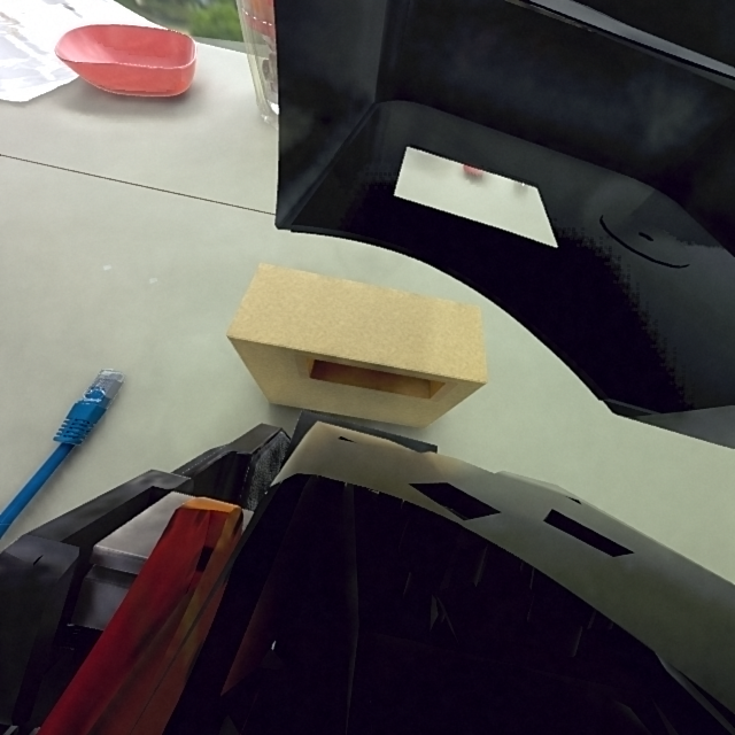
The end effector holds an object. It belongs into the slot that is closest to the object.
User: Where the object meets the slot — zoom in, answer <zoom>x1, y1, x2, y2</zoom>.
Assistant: <zoom>260, 320, 490, 550</zoom>
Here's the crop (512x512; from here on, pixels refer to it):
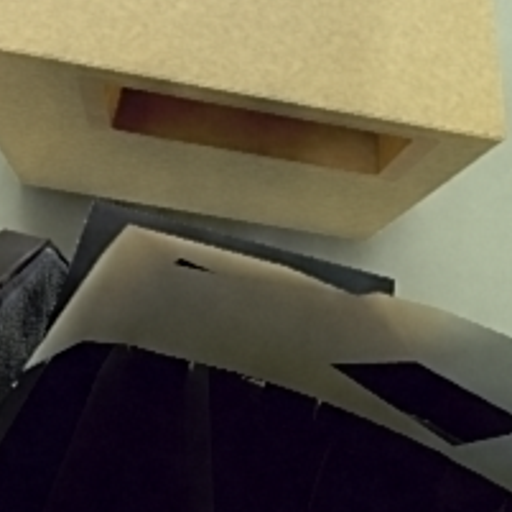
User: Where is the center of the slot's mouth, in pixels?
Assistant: [253, 133]
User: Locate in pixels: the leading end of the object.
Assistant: [237, 254]
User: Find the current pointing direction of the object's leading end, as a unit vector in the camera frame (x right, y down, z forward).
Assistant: [0.20, -0.82, 0.54]
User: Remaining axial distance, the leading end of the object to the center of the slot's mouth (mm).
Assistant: 21 mm
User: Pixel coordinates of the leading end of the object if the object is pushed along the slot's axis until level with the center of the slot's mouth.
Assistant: [250, 152]
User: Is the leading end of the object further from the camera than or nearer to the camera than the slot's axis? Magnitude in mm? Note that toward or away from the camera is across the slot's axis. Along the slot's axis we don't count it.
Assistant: 9 mm further
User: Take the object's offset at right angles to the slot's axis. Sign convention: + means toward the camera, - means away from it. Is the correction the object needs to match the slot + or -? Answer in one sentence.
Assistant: The correction is +.
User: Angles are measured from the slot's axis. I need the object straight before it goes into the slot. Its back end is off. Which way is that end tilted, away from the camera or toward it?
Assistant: Toward the camera.
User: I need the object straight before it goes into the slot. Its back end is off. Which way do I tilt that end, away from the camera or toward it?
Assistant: Away from the camera.
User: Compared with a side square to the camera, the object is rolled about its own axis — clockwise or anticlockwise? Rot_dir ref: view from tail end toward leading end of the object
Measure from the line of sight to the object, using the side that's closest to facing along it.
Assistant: clockwise
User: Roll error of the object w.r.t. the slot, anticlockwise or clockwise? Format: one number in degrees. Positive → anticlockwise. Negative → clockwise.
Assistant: -2
